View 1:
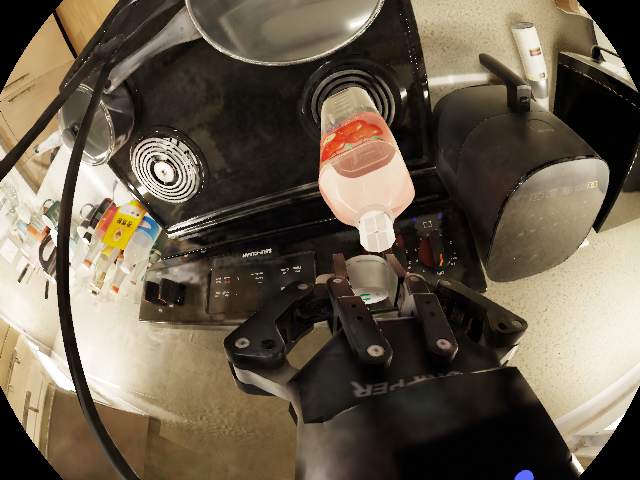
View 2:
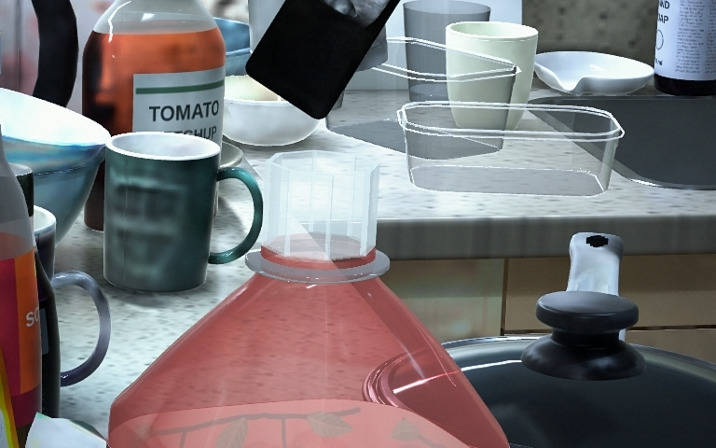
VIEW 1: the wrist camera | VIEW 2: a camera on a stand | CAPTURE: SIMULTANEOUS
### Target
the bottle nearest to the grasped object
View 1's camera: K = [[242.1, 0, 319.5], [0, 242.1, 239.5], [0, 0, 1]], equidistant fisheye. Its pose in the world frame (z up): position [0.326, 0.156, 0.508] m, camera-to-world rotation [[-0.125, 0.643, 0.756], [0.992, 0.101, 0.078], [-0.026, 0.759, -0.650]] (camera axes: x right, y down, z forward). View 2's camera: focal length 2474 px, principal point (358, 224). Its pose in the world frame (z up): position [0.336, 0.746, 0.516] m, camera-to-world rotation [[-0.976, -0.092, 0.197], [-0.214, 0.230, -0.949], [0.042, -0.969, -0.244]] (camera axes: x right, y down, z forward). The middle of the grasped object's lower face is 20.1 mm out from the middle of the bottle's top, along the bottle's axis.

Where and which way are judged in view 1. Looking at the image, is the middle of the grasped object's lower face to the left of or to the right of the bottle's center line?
left
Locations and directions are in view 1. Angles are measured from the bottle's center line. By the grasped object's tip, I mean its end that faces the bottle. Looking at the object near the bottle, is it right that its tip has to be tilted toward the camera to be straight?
No
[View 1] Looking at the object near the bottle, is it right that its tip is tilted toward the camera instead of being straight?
Yes
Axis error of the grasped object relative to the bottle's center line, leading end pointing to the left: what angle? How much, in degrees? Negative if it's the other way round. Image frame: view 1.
0
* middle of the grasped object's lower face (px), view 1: (364, 266)
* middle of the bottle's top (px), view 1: (378, 241)
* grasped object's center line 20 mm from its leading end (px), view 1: (366, 292)
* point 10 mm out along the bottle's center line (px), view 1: (379, 252)
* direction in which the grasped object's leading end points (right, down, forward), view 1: [0.00, -0.82, 0.58]
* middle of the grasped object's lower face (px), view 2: (319, 64)
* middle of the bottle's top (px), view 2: (323, 161)
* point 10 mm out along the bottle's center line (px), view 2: (324, 118)
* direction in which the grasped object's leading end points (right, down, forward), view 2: [0.06, 0.96, 0.26]
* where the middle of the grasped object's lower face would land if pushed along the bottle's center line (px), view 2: (316, 149)
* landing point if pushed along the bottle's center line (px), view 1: (361, 243)
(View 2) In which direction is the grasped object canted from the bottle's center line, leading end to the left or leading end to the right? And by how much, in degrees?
right, 6°
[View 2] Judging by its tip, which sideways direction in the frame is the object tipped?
Right
